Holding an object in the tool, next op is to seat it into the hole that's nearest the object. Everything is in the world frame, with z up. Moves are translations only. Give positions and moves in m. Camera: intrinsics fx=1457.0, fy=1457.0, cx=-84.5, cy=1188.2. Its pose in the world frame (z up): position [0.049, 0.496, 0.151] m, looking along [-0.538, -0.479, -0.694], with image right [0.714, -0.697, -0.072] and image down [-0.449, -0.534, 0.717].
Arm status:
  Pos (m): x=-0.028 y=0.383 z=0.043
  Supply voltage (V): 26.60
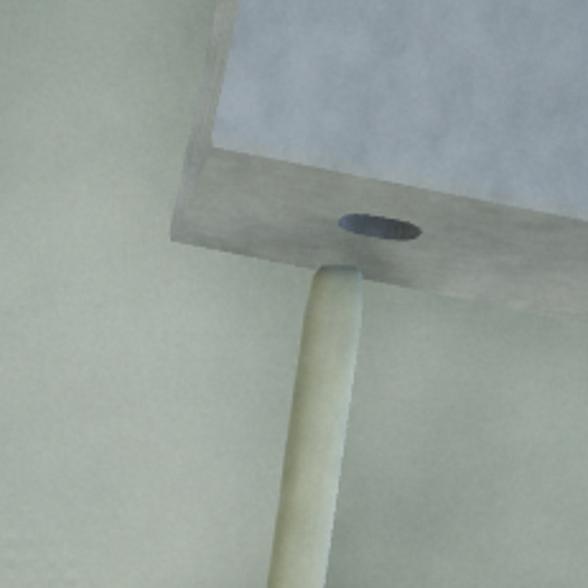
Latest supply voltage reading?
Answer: 26.60 V
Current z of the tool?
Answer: 0.043
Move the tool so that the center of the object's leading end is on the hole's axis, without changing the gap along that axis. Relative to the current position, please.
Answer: x=0.002 y=0.000 z=0.004
